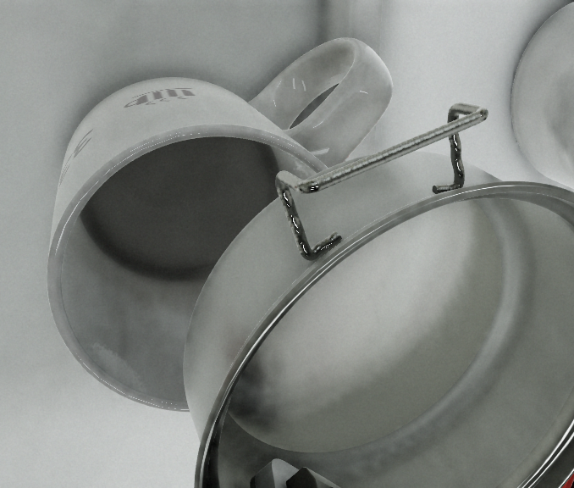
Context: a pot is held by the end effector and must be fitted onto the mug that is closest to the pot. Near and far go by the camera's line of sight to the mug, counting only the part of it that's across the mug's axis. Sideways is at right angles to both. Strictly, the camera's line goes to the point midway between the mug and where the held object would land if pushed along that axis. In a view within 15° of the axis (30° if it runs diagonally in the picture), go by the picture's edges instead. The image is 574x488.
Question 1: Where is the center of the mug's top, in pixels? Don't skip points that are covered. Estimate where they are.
x=220, y=280
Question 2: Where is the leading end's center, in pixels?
x=370, y=321
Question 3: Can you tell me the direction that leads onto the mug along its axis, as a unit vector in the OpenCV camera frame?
[-0.40, -0.34, 0.85]
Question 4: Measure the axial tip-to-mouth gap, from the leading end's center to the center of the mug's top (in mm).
31.3
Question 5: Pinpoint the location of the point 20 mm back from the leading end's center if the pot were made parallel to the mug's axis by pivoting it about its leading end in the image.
x=401, y=362
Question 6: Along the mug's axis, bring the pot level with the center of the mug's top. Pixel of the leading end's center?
x=332, y=272
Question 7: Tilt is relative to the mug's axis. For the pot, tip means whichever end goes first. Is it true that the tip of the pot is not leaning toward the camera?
No
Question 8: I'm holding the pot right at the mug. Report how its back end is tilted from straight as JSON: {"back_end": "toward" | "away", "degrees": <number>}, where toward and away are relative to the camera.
{"back_end": "away", "degrees": 8.7}
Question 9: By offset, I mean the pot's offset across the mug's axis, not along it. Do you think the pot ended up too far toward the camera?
No
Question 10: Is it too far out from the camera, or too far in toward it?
Too far out from the camera, 14.5 mm.
